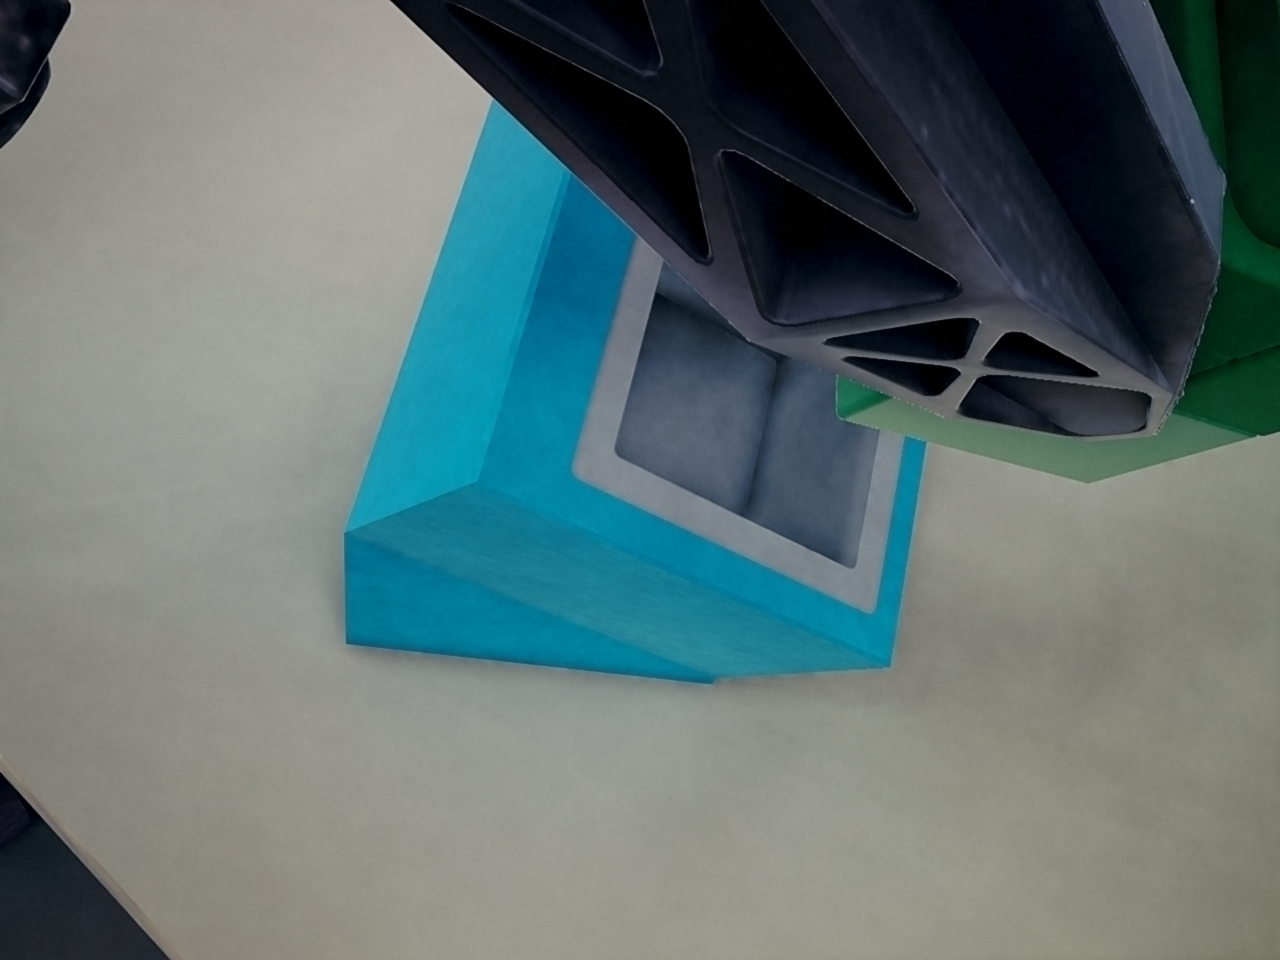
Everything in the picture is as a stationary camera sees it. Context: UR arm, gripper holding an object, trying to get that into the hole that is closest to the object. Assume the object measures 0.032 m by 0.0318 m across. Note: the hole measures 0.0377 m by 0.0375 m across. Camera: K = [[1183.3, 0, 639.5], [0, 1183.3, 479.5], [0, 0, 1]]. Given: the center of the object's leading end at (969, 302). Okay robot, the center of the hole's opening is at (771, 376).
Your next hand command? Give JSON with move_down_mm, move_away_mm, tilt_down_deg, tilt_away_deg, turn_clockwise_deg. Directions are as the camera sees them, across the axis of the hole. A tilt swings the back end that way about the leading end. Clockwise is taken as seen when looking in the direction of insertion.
{"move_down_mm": -0.1, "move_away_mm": 2.7, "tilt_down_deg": 5, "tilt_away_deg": 5, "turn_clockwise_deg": 10}
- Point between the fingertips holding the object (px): (1153, 250)
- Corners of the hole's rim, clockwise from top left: (685, 175), (901, 312), (855, 571), (612, 455)
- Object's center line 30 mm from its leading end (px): (1239, 165)
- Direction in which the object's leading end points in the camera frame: [-0.45, 0.22, 0.86]
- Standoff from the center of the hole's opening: 33.4 mm
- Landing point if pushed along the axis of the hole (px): (756, 382)
